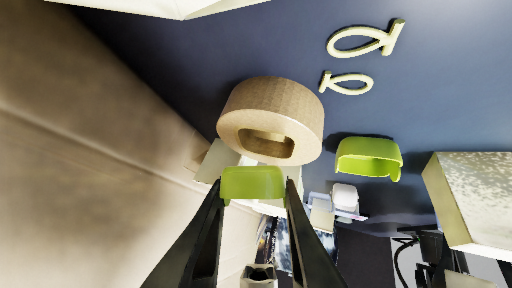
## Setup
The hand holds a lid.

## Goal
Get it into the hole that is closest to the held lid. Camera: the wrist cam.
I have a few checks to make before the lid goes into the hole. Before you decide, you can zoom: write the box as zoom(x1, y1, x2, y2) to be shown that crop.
zoom(180, 100, 320, 240)
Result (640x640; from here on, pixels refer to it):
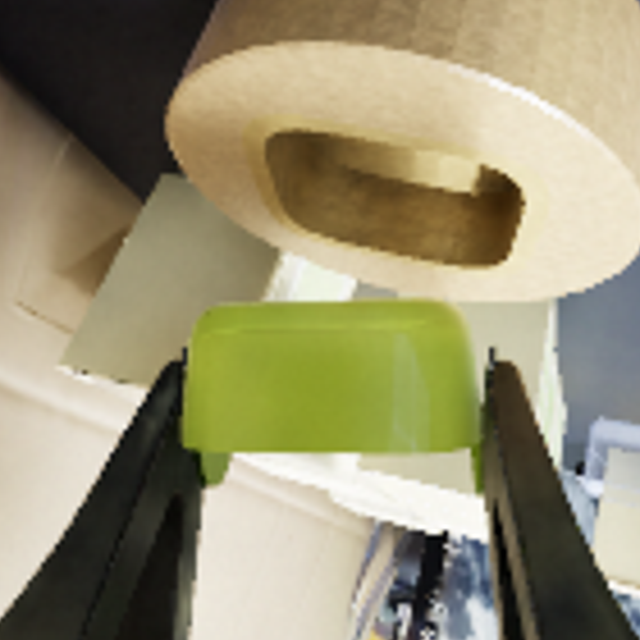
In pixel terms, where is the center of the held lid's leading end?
[338, 300]
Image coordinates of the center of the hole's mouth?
[391, 207]
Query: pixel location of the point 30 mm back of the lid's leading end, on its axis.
[341, 485]
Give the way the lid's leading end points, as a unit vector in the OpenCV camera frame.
[-0.02, -0.98, 0.17]
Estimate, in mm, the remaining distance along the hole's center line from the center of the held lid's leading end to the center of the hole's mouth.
22 mm
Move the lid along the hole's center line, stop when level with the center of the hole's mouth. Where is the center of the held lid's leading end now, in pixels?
[369, 191]
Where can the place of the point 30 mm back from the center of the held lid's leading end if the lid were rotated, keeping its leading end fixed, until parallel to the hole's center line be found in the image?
[285, 482]
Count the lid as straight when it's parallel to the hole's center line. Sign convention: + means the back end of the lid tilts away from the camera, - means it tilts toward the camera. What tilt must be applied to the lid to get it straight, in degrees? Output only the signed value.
-17
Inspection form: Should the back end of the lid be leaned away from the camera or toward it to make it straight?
The back end should be leaned 17° toward the camera.
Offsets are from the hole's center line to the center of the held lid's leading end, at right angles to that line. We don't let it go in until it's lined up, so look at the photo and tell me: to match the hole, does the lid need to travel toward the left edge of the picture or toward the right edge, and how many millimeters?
Toward the right edge, 5 mm
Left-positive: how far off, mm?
5 mm
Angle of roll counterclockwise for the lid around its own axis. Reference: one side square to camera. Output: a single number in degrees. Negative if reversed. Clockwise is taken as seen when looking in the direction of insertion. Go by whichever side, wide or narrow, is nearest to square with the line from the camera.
13
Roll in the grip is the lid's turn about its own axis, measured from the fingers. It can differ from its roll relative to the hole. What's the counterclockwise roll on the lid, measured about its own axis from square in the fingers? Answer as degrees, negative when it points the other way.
7
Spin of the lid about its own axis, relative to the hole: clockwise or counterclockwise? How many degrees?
counterclockwise, 6°
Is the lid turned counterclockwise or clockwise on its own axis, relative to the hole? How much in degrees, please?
counterclockwise, 6°
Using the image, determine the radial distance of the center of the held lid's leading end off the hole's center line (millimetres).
6 mm
